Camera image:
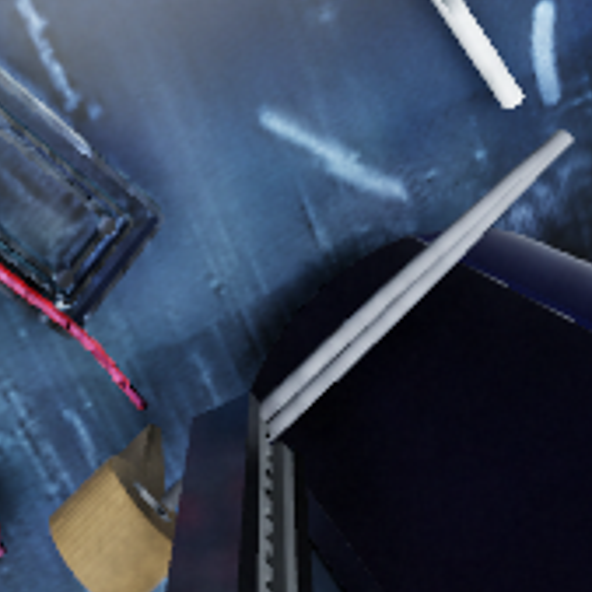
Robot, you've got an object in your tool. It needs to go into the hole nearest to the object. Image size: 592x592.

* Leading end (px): [172, 510]
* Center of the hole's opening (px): [152, 502]
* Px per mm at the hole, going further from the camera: 1.3
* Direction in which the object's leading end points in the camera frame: [-0.73, 0.69, -0.02]
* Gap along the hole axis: 1 mm
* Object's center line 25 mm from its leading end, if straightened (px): [272, 411]
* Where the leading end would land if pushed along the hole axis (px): [167, 515]

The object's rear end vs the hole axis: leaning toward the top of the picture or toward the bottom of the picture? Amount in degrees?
Down, 1 degree

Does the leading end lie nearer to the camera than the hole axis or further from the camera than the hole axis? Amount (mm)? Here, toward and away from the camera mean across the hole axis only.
Hard to tell from this view: probably between 2 mm nearer and 9 mm further. A closer look or another angle would help.

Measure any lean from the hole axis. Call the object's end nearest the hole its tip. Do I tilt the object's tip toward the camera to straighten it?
Yes.

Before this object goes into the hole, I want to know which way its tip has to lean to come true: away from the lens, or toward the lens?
Toward the lens
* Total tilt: 5 degrees
